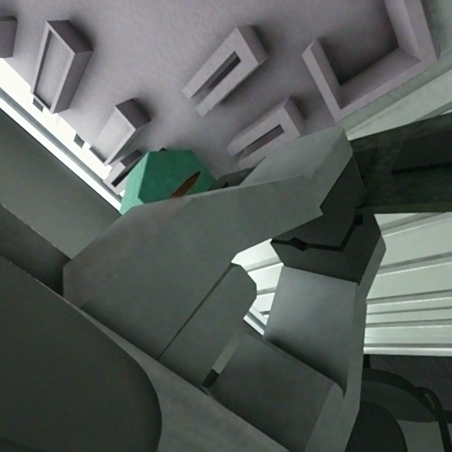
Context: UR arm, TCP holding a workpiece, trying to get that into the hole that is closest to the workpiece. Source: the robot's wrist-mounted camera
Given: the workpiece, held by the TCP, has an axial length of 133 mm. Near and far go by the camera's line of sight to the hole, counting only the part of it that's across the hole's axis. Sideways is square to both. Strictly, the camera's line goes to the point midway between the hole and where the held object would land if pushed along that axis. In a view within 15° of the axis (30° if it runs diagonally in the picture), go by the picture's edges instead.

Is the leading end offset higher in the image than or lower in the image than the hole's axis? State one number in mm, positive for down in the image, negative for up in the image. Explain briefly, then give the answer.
Leading end at (203, 196), hole at (183, 189)
Gap along the axis ≈ 16.9 mm
Pushed straight in, it lands at (187, 203)
Its miss has a component of 14.5 px down in the image
Scale that way ≈ 1.87 px/mm
Offset = 14.5 / 1.87 = 7.8 mm
Answer: 7.8
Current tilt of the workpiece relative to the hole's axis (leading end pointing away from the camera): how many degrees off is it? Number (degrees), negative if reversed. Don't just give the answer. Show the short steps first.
Leading end at (203, 196)
50 mm back along its center line: (289, 181)
If it were straight, that would be at (288, 159)
The difference has a component of 6.0 px towards the camera
At about 1.89 px/mm, that's 6.0 / 1.89 = 3.2 mm
Its tail end leans asin(3.2 / 50) = 4° that way, so its leading end points away from the camera
Answer: 4
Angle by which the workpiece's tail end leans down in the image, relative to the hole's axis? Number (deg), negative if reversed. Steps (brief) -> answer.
Leading end at (203, 196)
50 mm back along its center line: (289, 181)
If it were straight, that would be at (288, 159)
The difference has a component of 19.5 px down in the image
At about 3.2 px/mm, that's 19.5 / 3.2 = 6.1 mm
Its tail end leans asin(6.1 / 50) = 7° that way, so its leading end points up in the image
Answer: 7
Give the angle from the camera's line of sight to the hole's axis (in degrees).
32
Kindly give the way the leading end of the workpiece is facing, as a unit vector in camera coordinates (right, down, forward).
[-0.61, -0.01, 0.79]
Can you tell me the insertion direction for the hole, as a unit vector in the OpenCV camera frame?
[-0.61, 0.13, 0.78]
